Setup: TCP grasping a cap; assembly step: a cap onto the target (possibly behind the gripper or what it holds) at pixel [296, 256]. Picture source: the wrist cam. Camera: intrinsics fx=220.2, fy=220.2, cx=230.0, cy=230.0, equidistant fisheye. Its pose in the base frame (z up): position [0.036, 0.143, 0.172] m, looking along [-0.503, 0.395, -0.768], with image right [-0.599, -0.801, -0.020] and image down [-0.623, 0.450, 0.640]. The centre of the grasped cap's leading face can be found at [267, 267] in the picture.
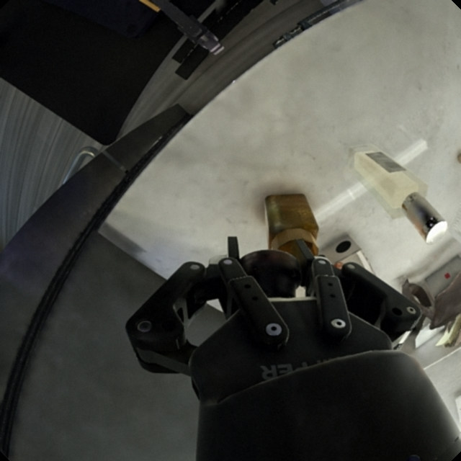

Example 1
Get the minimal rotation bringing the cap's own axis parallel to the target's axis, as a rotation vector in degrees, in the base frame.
[5, 2, 0]
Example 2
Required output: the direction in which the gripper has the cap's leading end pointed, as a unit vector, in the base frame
[0.03, -0.08, -1.00]
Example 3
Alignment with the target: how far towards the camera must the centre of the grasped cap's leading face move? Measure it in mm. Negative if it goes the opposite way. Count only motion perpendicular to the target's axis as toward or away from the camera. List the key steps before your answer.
Leading end at [267, 267], target at [296, 256]
Gap along the axis ≈ 19.5 mm
Pushed straight on, it lands at [264, 248]
Its miss has a component of 14.2 px nearer to the camera
Scale that way ≈ 0.86 px/mm
Offset = 14.2 / 0.86 = 16.5 mm
Answer: -16.5
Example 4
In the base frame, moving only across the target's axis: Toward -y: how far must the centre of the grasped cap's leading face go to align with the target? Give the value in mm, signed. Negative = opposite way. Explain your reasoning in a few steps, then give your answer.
Move to the right ≈ 23.6 mm, along [-0.34, -0.94, 0.00]
Move further from the camera ≈ 16.5 mm, along [-0.94, 0.34, 0.00]
y: 23.6 × -0.94 + 16.5 × 0.34 = -16.6 mm
Answer: 16.6
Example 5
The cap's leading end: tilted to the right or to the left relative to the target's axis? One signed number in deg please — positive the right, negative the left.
4
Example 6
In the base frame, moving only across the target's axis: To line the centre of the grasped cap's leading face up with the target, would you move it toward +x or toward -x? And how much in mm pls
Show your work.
Move to the right ≈ 23.6 mm, along [-0.34, -0.94, 0.00]
Move further from the camera ≈ 16.5 mm, along [-0.94, 0.34, 0.00]
x: 23.6 × -0.34 + 16.5 × -0.94 = -23.5 mm
Answer: -x, 23.5 mm
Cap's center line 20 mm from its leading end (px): [268, 291]
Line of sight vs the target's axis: 49 degrees
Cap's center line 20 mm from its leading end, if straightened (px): [269, 290]
